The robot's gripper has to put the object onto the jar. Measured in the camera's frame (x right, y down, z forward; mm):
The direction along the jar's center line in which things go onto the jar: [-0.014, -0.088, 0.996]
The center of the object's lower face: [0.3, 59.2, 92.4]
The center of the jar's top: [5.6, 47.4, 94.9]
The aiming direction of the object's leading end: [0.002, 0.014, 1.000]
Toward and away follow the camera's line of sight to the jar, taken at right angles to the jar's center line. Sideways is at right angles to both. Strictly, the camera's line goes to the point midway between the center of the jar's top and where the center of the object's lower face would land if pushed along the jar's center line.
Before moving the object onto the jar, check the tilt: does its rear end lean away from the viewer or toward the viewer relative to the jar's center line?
toward

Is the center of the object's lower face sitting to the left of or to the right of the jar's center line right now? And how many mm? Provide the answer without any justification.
6.1 mm left

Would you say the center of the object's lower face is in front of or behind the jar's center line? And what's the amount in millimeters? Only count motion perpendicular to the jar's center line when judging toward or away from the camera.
11.2 mm behind
